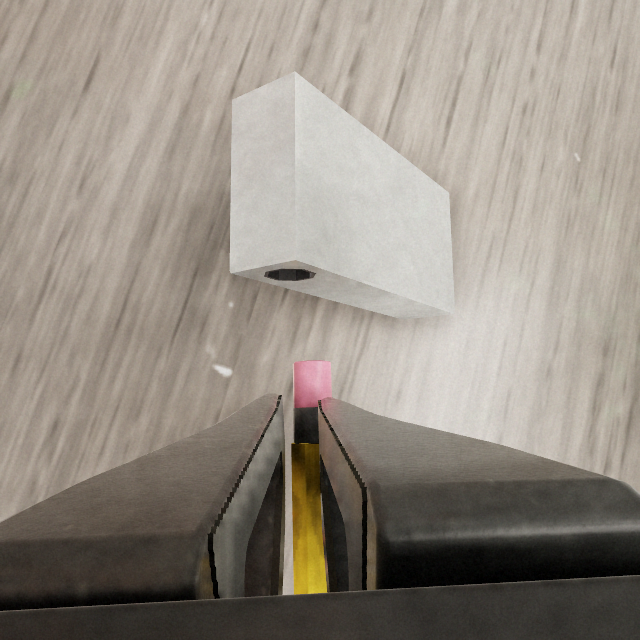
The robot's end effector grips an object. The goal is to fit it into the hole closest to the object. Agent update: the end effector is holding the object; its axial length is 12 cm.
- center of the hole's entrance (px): x=289, y=275
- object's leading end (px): x=311, y=361
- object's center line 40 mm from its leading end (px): x=316, y=569
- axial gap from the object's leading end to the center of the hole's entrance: 16 mm
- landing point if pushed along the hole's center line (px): x=310, y=284
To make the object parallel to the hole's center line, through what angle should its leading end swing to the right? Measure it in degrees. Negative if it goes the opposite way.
+1
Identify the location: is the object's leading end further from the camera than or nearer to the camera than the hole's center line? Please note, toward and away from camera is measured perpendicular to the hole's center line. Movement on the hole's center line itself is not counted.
further
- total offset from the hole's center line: 9 mm
